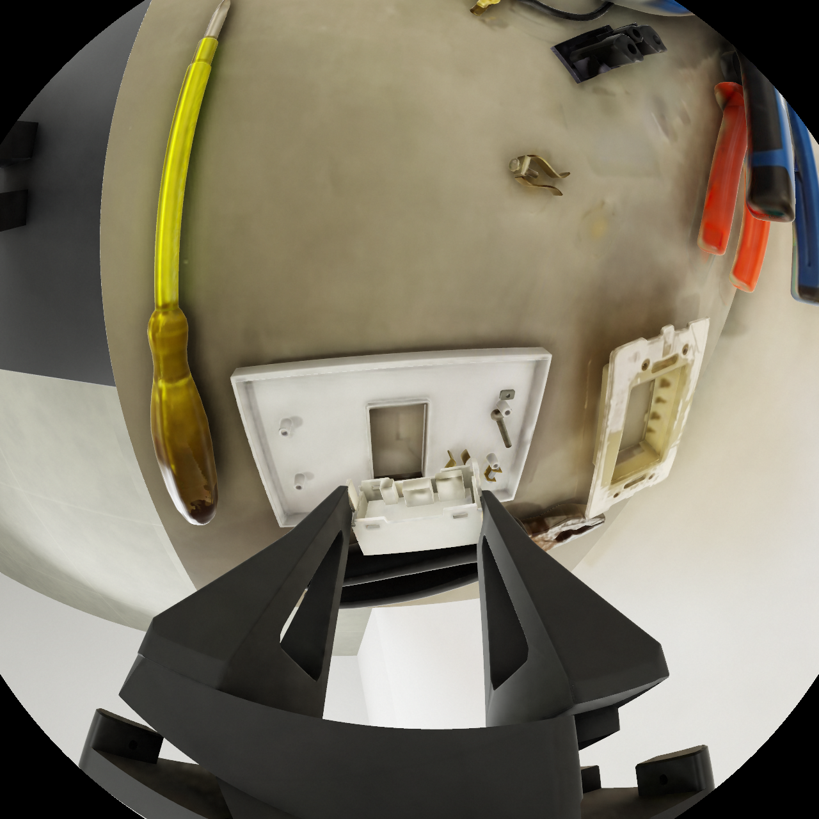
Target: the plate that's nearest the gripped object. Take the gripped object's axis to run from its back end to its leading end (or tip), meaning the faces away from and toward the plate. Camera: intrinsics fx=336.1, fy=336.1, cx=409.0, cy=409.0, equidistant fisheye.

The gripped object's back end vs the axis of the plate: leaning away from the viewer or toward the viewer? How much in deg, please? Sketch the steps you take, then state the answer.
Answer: Leading end at (419, 493)
10 mm back along its center line: (418, 511)
If it were straight, that would be at (424, 514)
The difference has a component of 3.2 px toward the viewer
At about 1.77 px/mm, that's 3.2 / 1.77 = 1.8 mm
Its back end leans asin(1.8 / 10) = 10° that way, so its leading end points away from the viewer
=> toward, 10°
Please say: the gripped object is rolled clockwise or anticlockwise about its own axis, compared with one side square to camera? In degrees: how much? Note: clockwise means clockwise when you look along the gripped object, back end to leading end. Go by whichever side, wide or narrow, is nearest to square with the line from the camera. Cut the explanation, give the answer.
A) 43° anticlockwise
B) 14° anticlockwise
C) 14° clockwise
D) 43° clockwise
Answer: B
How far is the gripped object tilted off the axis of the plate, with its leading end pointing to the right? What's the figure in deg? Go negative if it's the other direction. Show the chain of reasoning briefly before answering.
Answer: Leading end at (419, 493)
10 mm back along its center line: (418, 511)
If it were straight, that would be at (424, 514)
The difference has a component of 5.6 px to the left
At about 2.91 px/mm, that's 5.6 / 2.91 = 1.9 mm
Its back end leans asin(1.9 / 10) = 11° that way, so its leading end points to the right
=> 11
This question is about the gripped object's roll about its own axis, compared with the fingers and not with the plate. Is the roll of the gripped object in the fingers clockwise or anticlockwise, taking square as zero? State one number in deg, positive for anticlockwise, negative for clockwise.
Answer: 12
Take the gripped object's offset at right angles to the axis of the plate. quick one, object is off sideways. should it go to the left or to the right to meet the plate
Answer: to the left
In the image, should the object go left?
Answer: Yes
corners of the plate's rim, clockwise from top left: (234, 382), (548, 359), (512, 498), (282, 525)
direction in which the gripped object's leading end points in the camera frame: [0.06, -0.42, 0.91]
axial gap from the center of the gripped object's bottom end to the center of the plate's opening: 23.2 mm
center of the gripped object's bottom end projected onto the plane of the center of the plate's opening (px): (408, 453)
